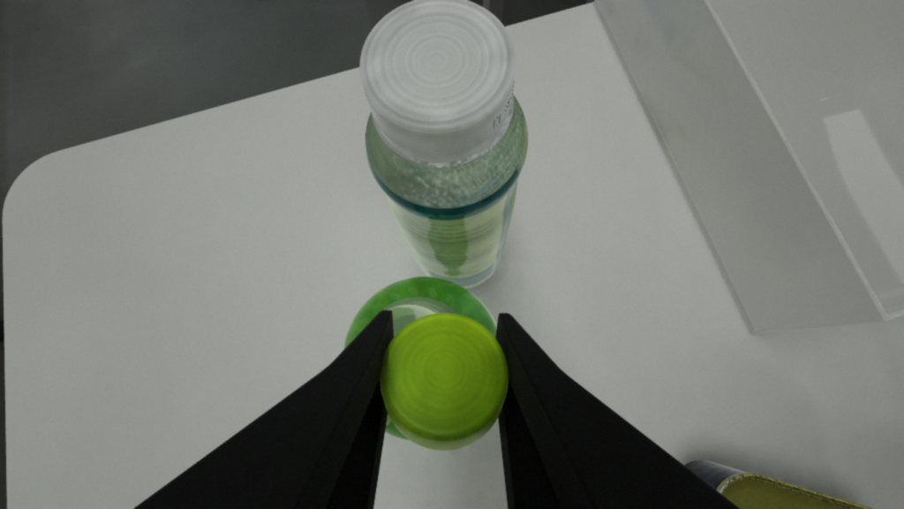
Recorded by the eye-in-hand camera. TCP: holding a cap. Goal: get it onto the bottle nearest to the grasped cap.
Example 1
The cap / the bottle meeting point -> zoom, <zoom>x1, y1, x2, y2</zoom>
<zoom>330, 229, 610, 509</zoom>
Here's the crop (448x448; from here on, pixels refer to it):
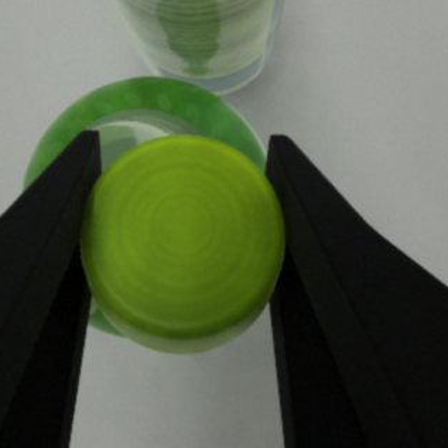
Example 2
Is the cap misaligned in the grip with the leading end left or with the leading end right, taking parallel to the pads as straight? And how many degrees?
1° right
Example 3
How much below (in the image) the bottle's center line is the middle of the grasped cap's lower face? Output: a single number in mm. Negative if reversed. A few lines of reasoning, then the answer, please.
Leading end at (182, 249), bottle at (113, 197)
Gap along the axis ≈ 11.4 mm
Pushed straight on, it lands at (186, 246)
Its miss has a component of 48.1 px down in the image
Scale that way ≈ 5.93 px/mm
Offset = 48.1 / 5.93 = 8.1 mm
Final answer: 8.1
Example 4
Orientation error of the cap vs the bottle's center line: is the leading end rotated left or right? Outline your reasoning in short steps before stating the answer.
Leading end at (182, 249)
10 mm back along its center line: (182, 229)
If it were straight, that would be at (177, 253)
The difference has a component of 4.7 px right
At about 6.98 px/mm, that's 4.7 / 6.98 = 0.7 mm
Its back end leans asin(0.7 / 10) = 4° that way, so its leading end points left
Final answer: Left
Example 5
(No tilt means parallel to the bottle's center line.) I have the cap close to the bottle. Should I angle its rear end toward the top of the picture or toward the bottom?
Bottom
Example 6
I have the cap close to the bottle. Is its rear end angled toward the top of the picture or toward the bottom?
Top
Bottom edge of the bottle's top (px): (111, 275)
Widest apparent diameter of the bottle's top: 150 px
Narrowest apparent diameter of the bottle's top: 142 px
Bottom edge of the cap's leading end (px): (182, 355)
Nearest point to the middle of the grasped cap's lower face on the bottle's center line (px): (101, 196)
